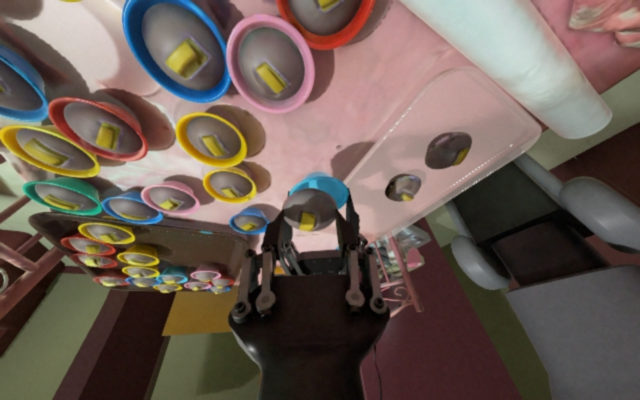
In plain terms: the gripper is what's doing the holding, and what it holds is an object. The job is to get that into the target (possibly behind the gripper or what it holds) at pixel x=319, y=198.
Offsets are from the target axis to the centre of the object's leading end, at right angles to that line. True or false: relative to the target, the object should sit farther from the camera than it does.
True

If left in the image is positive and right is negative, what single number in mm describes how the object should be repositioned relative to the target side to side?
-11 mm

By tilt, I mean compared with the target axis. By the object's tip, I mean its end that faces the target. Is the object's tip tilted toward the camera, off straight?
No.
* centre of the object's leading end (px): [310, 201]
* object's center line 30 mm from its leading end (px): [310, 219]
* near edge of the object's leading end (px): [308, 187]
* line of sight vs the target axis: 52°
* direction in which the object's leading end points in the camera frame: [-0.04, -0.63, 0.78]
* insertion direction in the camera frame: [-0.09, -0.78, 0.62]
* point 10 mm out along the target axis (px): [320, 205]
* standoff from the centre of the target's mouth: 9 mm
